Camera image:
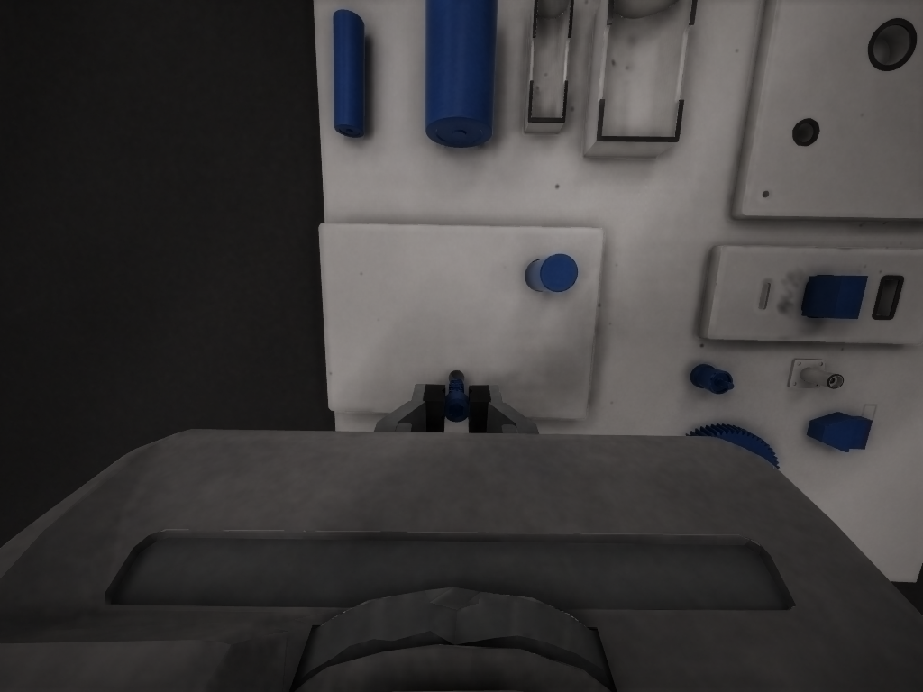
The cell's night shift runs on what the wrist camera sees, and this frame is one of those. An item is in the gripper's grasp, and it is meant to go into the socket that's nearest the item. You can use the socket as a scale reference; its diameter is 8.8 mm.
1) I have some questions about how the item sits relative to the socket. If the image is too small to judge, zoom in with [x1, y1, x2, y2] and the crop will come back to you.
[410, 330, 510, 430]
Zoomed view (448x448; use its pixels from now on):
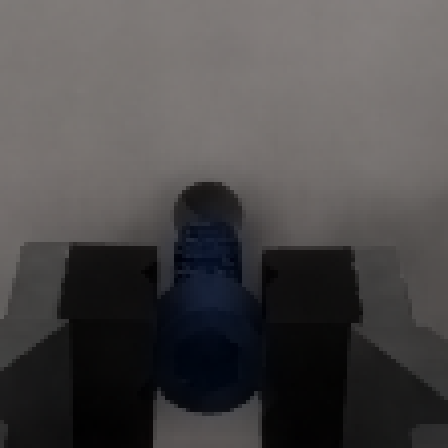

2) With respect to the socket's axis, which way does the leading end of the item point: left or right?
left

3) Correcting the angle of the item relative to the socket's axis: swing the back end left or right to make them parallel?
left

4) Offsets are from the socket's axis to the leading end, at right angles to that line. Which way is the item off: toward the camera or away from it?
Away from the camera, 2.1 mm.

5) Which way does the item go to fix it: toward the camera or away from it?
Toward the camera, 2.1 mm.

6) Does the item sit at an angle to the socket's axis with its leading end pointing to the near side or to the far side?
near side

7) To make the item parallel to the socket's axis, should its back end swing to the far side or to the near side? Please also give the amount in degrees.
near side, 7°

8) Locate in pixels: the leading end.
(208, 247)

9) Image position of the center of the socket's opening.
(208, 216)

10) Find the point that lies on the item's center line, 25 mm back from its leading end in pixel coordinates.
(209, 345)

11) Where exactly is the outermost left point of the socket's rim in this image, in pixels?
(173, 210)

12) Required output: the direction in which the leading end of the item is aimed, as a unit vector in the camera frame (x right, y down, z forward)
[-0.02, -0.31, 0.95]

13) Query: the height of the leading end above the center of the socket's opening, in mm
6.4 mm

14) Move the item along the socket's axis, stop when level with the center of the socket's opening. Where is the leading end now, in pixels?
(210, 232)

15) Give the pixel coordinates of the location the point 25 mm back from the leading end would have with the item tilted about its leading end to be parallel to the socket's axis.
(197, 318)

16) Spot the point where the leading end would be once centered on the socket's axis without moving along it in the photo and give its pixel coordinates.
(205, 230)
